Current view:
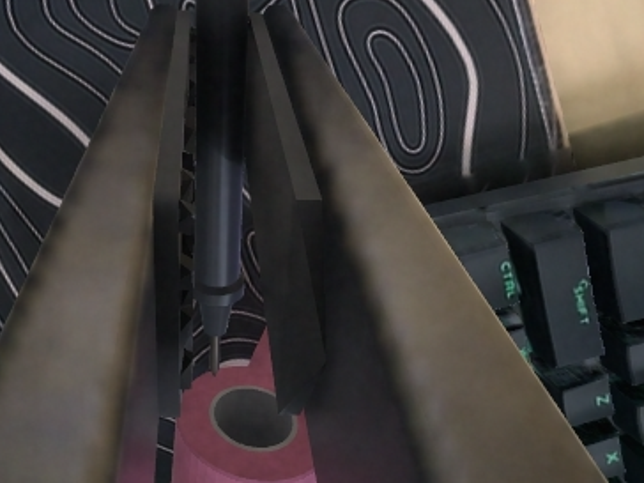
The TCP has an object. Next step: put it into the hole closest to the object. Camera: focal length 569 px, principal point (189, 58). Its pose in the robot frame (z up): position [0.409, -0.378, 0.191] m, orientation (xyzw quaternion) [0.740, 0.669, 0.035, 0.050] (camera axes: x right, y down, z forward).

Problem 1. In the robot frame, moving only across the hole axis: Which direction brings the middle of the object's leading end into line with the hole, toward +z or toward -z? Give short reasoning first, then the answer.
Move to the right ≈ 7.8 mm, along [0.17, 0.98, 0.12]
Move away from the viewer ≈ 8.9 mm, along [0.02, 0.12, -0.99]
z: 7.8 × 0.12 + 8.9 × -0.99 = -7.9 mm
Answer: -z
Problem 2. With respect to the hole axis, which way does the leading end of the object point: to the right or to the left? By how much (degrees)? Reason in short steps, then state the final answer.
Leading end at (214, 377)
50 mm back along its center line: (219, 112)
If it were straight, that would be at (235, 106)
The difference has a component of 13.8 px to the left
At about 6.04 px/mm, that's 13.8 / 6.04 = 2.3 mm
Its back end leans asin(2.3 / 50) = 3° that way, so its leading end points to the right
Answer: right, 3°
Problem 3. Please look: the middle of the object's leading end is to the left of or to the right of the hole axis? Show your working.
Leading end at (214, 377), hole at (253, 416)
Gap along the axis ≈ 13.3 mm
Pushed straight in, it lands at (209, 444)
Its miss has a component of 41.8 px to the left
Scale that way ≈ 5.32 px/mm
Offset = 41.8 / 5.32 = 7.9 mm
Answer: left
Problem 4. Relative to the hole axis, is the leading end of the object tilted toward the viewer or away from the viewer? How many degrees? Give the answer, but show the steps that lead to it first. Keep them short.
Leading end at (214, 377)
50 mm back along its center line: (219, 112)
If it were straight, that would be at (235, 106)
The difference has a component of 6.2 px toward the viewer
At about 1.28 px/mm, that's 6.2 / 1.28 = 4.8 mm
Its back end leans asin(4.8 / 50) = 6° that way, so its leading end points away from the viewer
Answer: away, 6°
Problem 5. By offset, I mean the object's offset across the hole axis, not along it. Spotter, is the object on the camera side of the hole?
Yes
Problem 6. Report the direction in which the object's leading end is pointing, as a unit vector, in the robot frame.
[0.99, -0.11, -0.09]
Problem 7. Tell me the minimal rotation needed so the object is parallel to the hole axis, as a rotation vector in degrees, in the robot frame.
[-1, -5, -3]
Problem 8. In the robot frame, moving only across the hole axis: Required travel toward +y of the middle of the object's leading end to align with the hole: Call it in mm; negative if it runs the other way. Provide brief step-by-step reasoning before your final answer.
Move to the right ≈ 7.8 mm, along [0.17, 0.98, 0.12]
Move away from the viewer ≈ 8.9 mm, along [0.02, 0.12, -0.99]
y: 7.8 × 0.98 + 8.9 × 0.12 = 8.7 mm
Answer: 8.7
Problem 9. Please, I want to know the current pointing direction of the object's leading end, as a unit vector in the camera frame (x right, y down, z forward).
[-0.01, 0.98, 0.21]
